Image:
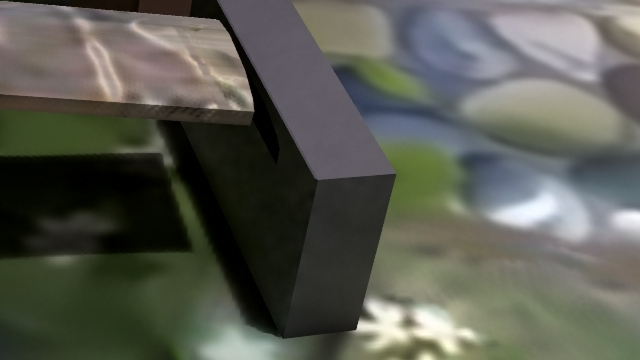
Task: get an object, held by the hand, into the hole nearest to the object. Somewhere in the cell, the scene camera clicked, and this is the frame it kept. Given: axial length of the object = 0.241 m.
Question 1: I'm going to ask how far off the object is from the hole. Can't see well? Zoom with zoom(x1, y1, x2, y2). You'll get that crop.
zoom(0, 0, 350, 350)
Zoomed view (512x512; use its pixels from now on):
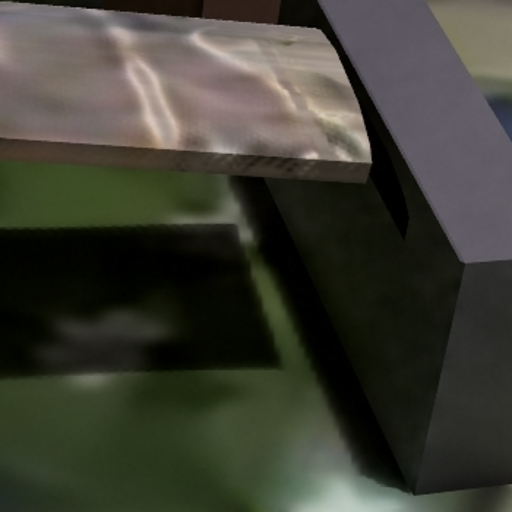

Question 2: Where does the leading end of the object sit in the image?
(341, 94)

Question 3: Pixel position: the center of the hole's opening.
(369, 146)

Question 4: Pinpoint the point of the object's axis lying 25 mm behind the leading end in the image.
(216, 85)

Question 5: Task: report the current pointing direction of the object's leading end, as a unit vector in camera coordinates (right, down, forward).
[0.92, 0.04, 0.38]

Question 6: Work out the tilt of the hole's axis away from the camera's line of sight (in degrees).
70°

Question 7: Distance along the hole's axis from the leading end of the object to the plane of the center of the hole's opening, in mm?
4 mm

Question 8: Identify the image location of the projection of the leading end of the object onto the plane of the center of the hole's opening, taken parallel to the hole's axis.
(361, 93)

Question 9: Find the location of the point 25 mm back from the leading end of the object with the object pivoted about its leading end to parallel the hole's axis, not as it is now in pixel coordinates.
(216, 101)

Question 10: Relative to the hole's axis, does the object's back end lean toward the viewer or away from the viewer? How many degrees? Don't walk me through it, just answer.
0°

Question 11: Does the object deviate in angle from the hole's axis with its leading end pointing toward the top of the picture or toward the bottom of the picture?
Down

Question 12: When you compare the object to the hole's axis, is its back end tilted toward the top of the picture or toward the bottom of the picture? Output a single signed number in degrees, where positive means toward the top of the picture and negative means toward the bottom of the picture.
7

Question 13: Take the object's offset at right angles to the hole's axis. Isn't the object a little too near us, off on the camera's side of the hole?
No

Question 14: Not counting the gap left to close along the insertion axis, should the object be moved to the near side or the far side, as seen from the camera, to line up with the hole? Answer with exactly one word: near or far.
near

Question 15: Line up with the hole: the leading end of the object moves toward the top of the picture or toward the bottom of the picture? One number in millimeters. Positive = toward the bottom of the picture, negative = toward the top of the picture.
10
